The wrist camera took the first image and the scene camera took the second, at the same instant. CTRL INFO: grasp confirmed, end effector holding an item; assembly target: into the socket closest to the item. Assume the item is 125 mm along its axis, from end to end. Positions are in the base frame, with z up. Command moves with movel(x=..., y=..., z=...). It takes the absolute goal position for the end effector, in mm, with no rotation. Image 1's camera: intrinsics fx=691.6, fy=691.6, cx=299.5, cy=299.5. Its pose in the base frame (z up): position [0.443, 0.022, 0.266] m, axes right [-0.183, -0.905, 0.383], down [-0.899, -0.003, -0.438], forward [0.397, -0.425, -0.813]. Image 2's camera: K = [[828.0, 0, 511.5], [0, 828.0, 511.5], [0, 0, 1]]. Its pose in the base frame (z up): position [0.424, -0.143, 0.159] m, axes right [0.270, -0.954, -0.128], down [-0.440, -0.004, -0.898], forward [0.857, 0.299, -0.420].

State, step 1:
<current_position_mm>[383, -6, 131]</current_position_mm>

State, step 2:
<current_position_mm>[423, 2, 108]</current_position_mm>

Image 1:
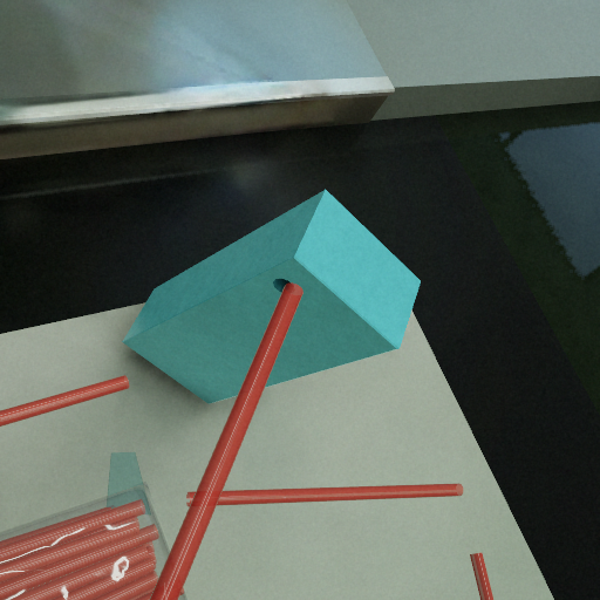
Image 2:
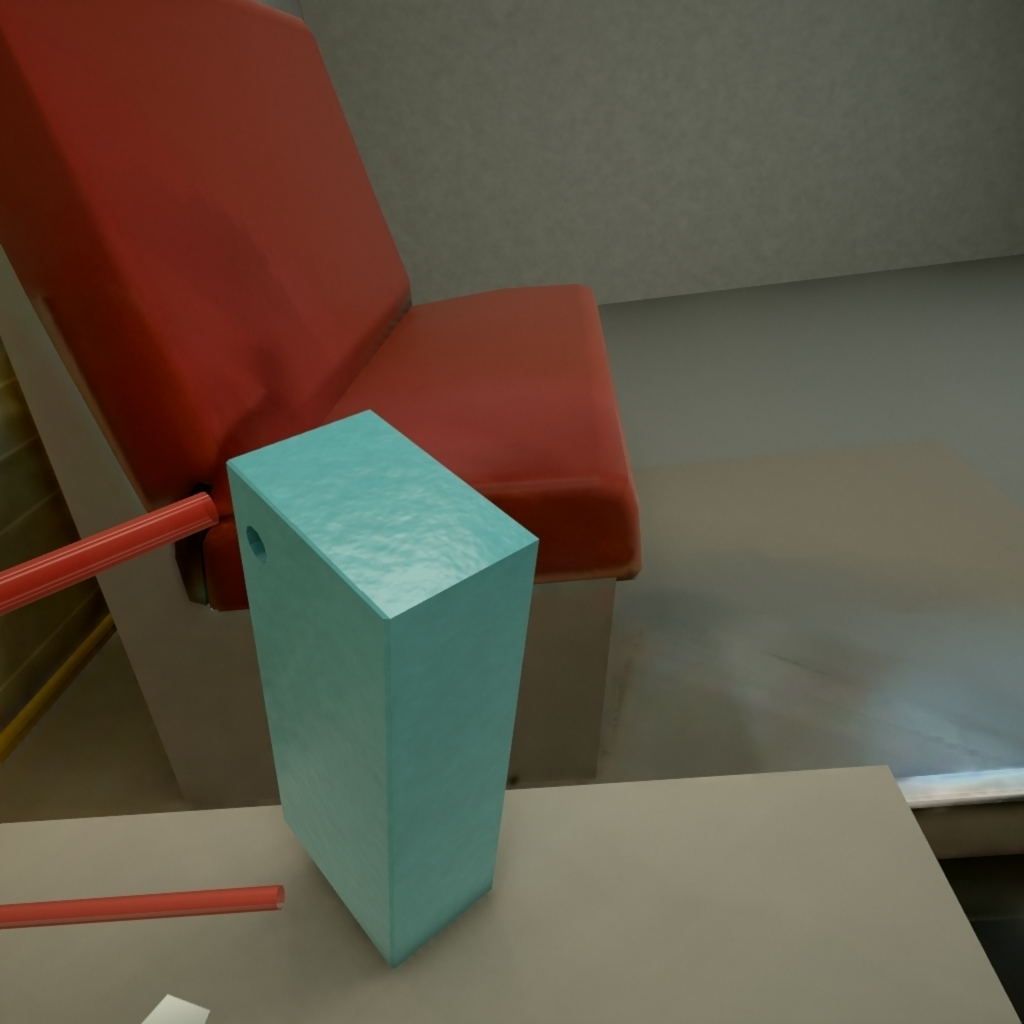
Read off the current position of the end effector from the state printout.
[423, 2, 108]
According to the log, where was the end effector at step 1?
[383, -6, 131]
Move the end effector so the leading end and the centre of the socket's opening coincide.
movel(x=429, y=0, z=98)
